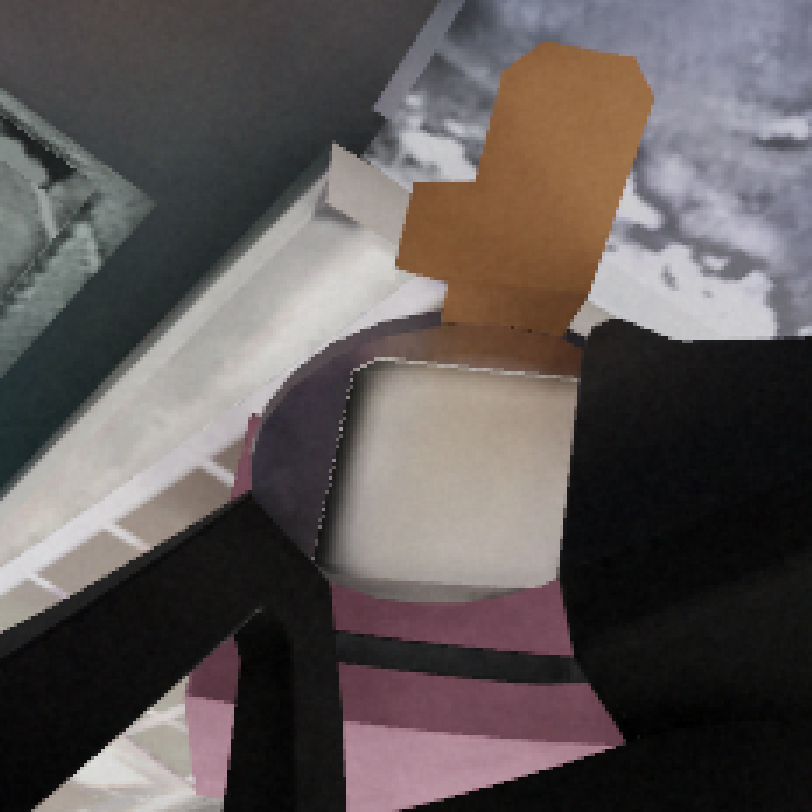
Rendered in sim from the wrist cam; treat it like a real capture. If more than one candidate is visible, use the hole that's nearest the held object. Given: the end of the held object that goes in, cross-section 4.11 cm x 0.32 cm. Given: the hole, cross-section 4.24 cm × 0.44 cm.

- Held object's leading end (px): (422, 595)
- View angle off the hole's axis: 29.2 degrees
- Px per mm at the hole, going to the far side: 6.1
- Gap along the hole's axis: 26.8 mm
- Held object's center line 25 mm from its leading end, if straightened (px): (454, 464)
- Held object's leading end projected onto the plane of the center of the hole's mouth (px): (398, 695)
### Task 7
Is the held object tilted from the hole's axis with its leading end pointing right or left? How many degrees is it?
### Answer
1.1 degrees left
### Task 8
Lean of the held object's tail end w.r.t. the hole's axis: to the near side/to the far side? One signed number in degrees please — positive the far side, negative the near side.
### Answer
4.8
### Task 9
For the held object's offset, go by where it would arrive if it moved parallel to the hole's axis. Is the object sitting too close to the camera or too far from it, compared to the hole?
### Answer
Too close
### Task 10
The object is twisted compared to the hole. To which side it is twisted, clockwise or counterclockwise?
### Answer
Counterclockwise
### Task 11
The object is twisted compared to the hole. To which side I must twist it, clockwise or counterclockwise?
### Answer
Clockwise
